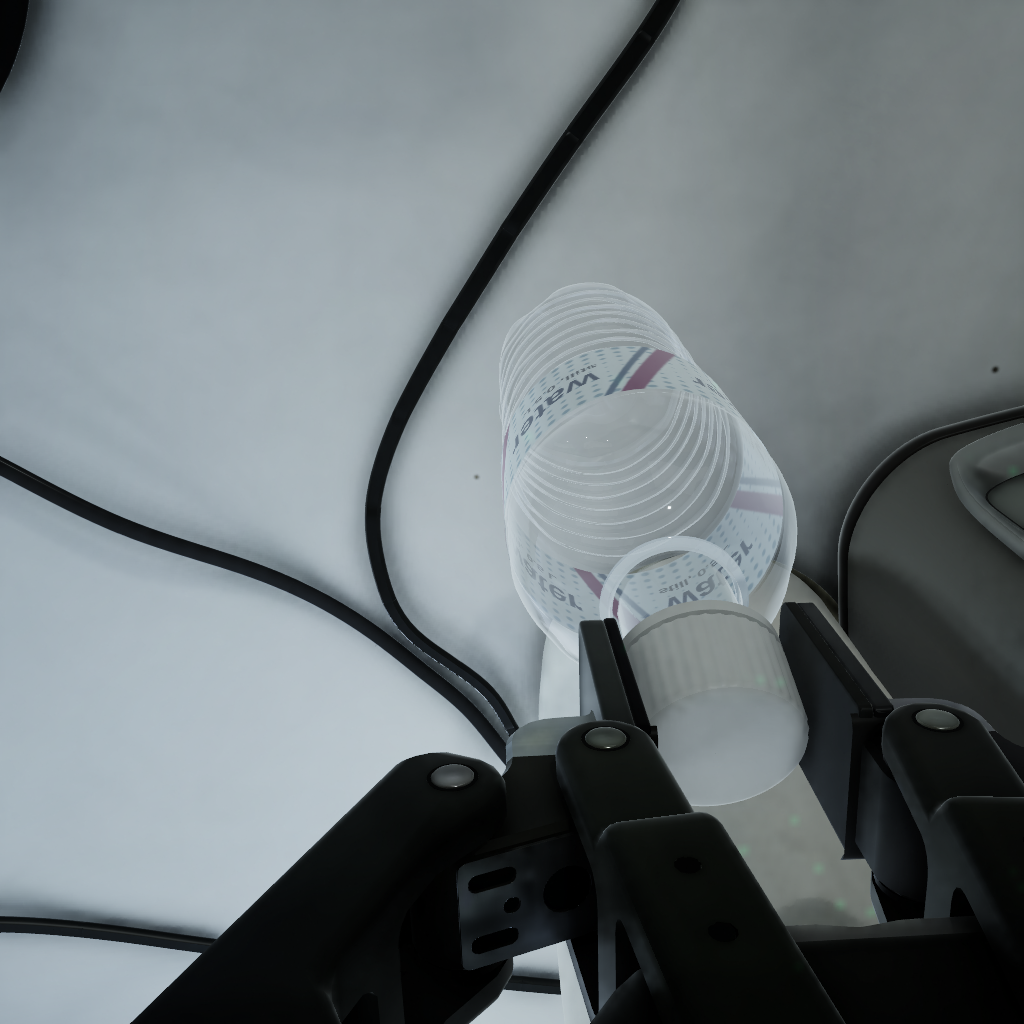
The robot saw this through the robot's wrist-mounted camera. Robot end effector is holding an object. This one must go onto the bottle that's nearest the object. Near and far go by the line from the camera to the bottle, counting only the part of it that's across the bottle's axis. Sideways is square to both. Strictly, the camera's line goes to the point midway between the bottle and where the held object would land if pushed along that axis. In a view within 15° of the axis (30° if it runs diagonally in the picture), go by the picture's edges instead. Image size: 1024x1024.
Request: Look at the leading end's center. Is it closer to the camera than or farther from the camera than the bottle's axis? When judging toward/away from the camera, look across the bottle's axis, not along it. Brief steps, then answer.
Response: Leading end at (696, 664), bottle at (690, 650)
Gap along the axis ≈ 15.1 mm
Pushed straight on, it lands at (679, 619)
Its miss has a component of 33.2 px closer to the camera
Scale that way ≈ 4.93 px/mm
Offset = 33.2 / 4.93 = 6.7 mm
Answer: closer
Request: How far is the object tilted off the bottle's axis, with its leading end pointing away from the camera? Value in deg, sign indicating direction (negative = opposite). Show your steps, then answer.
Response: If it were straight, the object would be seen about 33° from end-on
It's seen about 46° from end-on
Its back end leans 46 - 33 = 13° farther from the camera, so its leading end points closer to the camera
Answer: -13
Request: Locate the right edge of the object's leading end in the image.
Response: (779, 639)
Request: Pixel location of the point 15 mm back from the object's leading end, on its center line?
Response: (715, 735)
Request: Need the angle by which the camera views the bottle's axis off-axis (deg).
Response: 32 degrees
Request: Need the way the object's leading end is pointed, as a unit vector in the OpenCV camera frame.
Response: [-0.05, -0.59, 0.80]
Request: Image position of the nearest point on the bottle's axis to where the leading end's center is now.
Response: (707, 697)
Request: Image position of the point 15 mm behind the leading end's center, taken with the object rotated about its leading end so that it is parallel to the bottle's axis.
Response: (715, 717)
